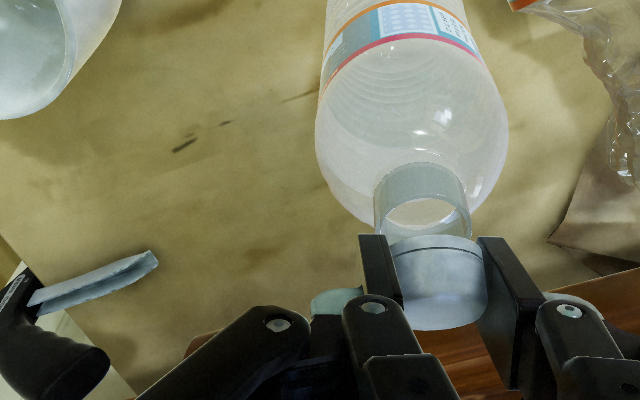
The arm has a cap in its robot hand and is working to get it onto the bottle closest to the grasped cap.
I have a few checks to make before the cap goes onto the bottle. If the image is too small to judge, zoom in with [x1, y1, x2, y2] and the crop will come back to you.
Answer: [330, 160, 530, 360]
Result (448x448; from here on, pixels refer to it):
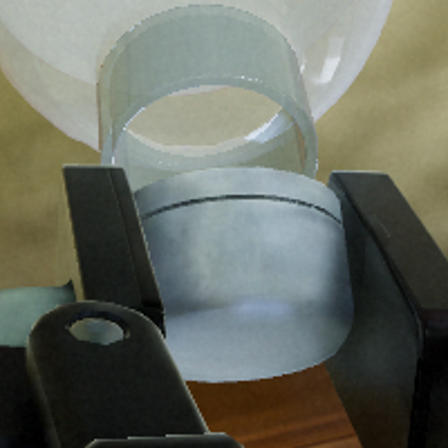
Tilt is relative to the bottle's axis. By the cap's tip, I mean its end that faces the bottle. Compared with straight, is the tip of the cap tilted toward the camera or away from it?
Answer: The tip is tilted 25° toward the camera.
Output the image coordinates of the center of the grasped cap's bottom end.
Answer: (221, 218)
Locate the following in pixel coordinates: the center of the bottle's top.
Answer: (209, 164)
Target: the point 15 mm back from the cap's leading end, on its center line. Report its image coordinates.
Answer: (235, 343)
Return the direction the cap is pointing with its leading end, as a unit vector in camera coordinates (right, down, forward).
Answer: [-0.01, -0.86, 0.51]
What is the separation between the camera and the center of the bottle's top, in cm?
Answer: 17.8 cm
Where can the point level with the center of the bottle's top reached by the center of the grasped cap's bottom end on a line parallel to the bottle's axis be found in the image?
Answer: (213, 164)
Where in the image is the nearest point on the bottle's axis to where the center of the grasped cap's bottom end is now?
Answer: (217, 218)
